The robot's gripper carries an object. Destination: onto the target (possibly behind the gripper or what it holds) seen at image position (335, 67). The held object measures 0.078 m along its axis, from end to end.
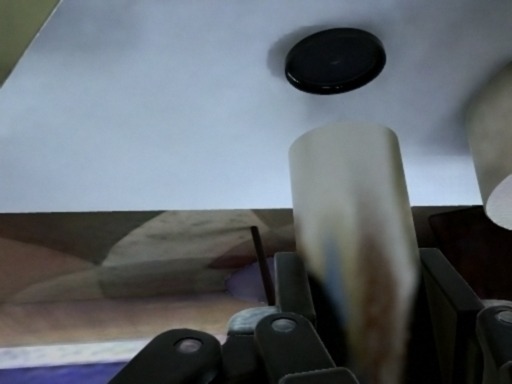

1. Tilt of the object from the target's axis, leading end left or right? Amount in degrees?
1° right
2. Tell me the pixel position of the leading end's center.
[342, 150]
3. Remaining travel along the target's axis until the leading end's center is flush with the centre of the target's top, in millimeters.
35.1 mm
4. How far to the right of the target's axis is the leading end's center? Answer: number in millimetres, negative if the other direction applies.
-1.5
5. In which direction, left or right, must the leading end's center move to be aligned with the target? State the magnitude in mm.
1.5 mm right
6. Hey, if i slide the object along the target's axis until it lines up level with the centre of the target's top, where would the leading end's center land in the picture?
[327, 50]
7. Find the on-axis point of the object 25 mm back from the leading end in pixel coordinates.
[353, 231]
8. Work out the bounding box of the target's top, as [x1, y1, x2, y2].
[285, 34, 386, 95]
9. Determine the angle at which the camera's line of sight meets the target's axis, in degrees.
56
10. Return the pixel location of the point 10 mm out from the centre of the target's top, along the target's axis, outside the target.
[339, 93]
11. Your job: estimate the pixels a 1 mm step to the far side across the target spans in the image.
1.8
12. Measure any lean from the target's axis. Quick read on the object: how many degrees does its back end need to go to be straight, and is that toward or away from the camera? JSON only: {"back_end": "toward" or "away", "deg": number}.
{"back_end": "away", "deg": 2}
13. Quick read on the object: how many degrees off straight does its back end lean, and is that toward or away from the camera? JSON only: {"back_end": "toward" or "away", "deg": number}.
{"back_end": "toward", "deg": 2}
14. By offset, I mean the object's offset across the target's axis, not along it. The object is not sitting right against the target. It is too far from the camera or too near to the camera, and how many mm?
Too near to the camera, by 9.8 mm.
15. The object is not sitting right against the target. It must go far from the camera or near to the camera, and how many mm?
Far from the camera, by 9.8 mm.
